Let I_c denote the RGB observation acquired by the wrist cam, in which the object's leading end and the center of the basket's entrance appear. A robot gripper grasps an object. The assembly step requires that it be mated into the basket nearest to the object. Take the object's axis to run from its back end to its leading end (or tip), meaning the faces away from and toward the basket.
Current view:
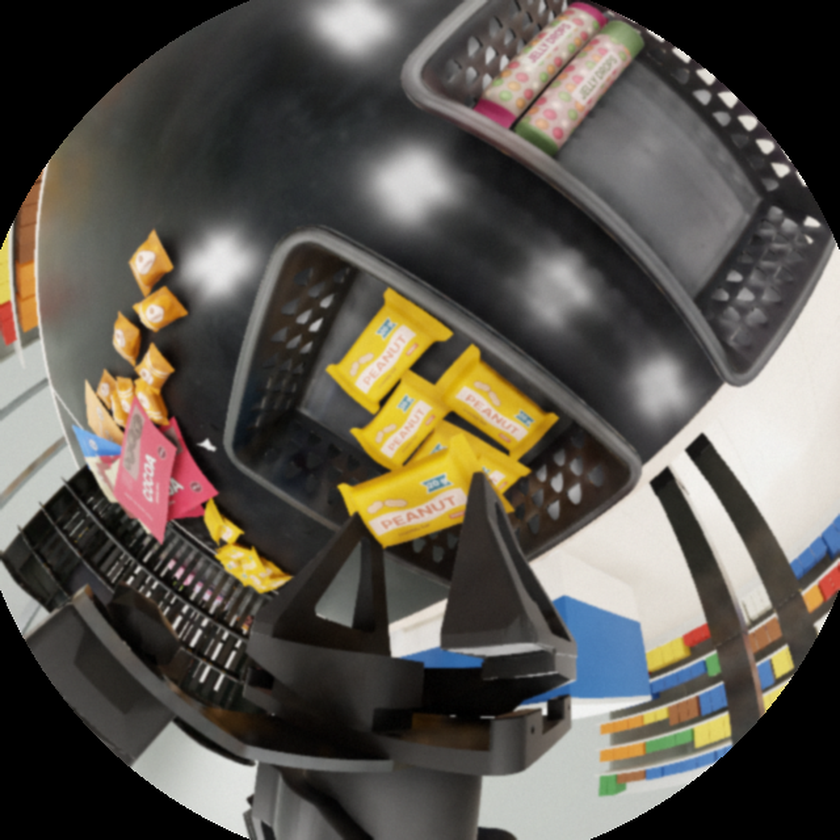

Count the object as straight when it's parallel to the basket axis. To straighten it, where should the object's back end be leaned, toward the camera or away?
It should be leaned away from the camera.

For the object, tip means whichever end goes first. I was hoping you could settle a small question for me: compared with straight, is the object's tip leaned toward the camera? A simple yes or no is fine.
No

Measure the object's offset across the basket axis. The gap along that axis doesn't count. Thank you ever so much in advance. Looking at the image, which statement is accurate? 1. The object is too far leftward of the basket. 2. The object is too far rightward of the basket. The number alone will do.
2

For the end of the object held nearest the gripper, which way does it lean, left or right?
left

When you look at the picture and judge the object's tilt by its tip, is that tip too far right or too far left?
The tip is too far right.

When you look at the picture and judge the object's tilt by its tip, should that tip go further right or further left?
The tip should go further left.
